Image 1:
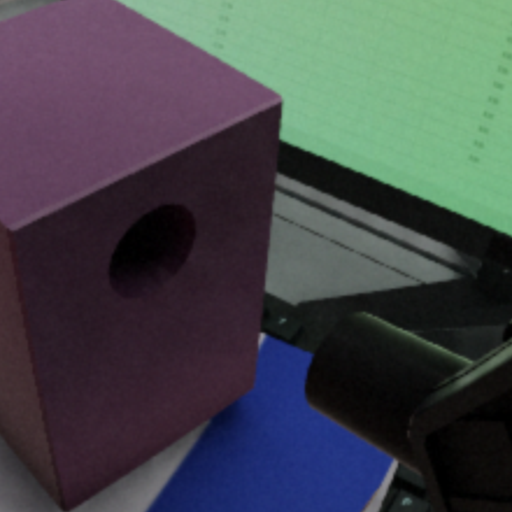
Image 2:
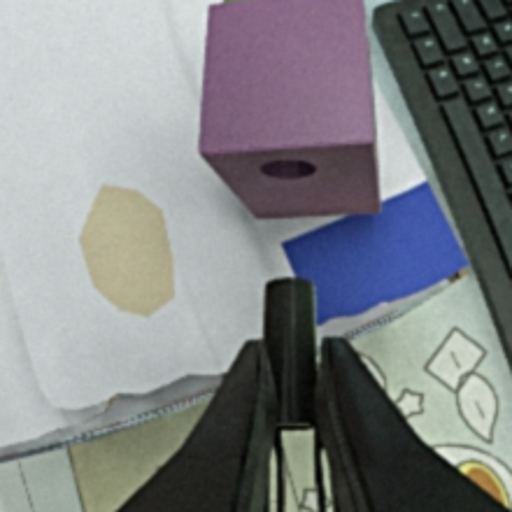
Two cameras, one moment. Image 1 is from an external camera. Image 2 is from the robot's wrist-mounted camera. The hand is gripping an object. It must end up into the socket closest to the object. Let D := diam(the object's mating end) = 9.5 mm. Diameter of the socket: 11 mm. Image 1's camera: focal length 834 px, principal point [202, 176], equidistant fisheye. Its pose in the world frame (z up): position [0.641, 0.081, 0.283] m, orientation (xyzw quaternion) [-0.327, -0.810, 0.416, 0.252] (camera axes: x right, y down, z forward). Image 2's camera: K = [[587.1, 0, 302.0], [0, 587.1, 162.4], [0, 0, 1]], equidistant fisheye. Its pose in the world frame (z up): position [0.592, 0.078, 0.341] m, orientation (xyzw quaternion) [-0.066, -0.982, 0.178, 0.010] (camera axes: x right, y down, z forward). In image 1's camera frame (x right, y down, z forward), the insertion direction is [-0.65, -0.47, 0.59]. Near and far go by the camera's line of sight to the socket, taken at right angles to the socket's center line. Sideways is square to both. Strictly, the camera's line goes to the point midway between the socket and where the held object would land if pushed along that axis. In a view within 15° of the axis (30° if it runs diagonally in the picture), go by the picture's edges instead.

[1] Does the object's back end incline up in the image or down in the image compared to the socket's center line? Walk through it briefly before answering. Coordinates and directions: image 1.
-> Leading end at [341, 362]
10 mm back along its center line: [441, 415]
If it were straight, that would be at [434, 435]
The difference has a component of 18.5 px up in the image
At about 13.11 px/mm, that's 18.5 / 13.11 = 1.4 mm
Its back end leans asin(1.4 / 10) = 8° that way, so its leading end points down in the image
Final answer: Up
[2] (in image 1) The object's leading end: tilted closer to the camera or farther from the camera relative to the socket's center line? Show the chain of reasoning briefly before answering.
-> If it were straight, the object would be seen about 69° from end-on
It's seen about 61° from end-on
Its back end leans 69 - 61 = 8° closer to the camera, so its leading end points farther from the camera
Final answer: Farther
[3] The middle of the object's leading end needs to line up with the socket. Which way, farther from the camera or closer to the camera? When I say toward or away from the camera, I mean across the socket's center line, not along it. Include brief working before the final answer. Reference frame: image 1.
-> Image 1: leading end at [341, 362], socket at [153, 252]
Image 2: leading end at [289, 286], socket at [288, 169]
Let g be the gap along the axis, d the offset away from image 1's camera, and s the offset downward in image 1
s ≈ -3.0 mm
In image 1 it looks 17.5 mm out along the axis: 0.81 g + 0.58 d + 0.01 s = 17.5
In image 2 it looks 0.1 mm across the axis (right is positive): 0.7 d - 0.71 s = 0.1
Solving: g = 23.7 mm, d = -2.9 mm
Final answer: Farther
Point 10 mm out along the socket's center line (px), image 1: [221, 309]
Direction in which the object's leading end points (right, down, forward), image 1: [-0.67, -0.29, 0.68]
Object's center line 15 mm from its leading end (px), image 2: [289, 367]
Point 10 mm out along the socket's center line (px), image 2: [288, 218]
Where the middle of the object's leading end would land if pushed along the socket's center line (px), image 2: [288, 162]
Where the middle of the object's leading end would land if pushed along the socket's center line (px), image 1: [159, 217]
